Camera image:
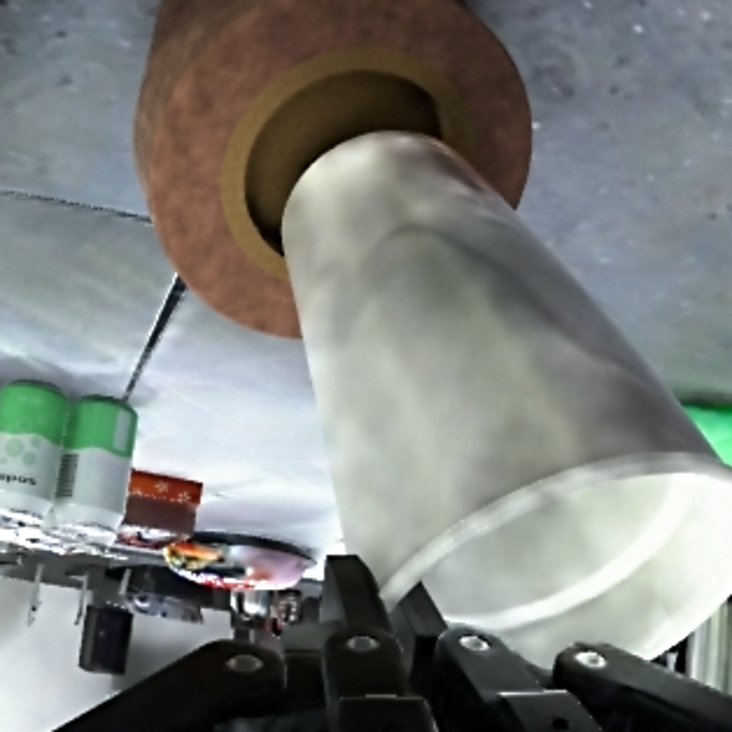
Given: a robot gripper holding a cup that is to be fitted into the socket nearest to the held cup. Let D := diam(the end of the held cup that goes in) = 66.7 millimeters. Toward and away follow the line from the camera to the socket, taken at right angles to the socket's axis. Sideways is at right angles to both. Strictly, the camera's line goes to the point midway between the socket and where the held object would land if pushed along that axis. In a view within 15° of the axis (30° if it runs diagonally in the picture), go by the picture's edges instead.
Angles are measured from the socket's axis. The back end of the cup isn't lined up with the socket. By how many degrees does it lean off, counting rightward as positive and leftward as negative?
-6°

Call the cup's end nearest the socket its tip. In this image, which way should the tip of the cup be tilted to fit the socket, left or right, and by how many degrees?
Left, 6 degrees

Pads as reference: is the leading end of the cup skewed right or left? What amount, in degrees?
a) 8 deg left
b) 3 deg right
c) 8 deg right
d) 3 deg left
a

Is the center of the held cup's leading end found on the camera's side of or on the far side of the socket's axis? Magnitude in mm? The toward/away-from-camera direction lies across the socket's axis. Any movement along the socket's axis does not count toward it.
16.9 mm to the far side

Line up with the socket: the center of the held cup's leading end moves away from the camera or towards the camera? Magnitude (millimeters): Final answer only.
16.9 mm towards

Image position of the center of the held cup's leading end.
[381, 219]

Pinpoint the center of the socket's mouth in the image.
[354, 175]

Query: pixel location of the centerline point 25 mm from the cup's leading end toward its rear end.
[405, 263]

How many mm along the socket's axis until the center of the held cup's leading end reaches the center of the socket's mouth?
3.4 mm

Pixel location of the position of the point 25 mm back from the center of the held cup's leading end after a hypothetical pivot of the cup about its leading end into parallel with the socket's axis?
[413, 258]

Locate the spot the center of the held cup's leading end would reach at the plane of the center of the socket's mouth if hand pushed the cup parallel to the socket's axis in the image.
[377, 214]
